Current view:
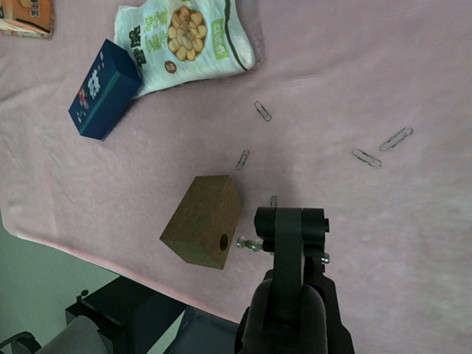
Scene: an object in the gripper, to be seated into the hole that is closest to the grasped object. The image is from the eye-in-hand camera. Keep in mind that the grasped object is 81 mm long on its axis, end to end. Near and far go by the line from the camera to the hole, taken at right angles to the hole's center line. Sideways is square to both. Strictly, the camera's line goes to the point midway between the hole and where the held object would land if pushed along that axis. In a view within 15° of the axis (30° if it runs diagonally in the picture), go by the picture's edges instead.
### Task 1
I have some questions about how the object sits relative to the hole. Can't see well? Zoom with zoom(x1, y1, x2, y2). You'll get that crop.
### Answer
zoom(190, 200, 290, 300)
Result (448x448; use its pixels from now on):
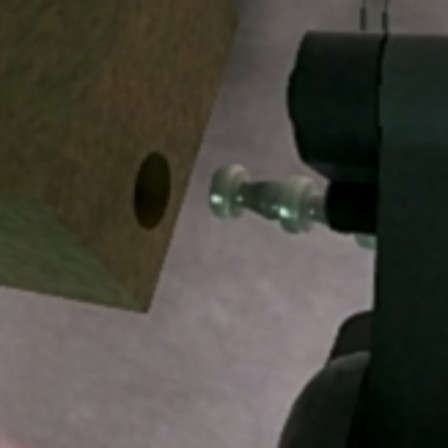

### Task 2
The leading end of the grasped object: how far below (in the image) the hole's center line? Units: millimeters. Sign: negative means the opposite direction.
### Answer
-1.7

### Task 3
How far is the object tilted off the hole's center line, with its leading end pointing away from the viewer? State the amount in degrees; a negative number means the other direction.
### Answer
5

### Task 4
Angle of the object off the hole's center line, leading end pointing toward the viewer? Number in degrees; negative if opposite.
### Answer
-5
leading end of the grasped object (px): [219, 190]
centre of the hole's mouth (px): [152, 190]
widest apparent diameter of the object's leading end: 55 px
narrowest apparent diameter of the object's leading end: 24 px
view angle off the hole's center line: 62°
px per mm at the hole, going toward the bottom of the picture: 4.7
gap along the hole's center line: 15.7 mm
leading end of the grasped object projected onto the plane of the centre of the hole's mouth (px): [157, 182]
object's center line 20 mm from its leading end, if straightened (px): [305, 200]
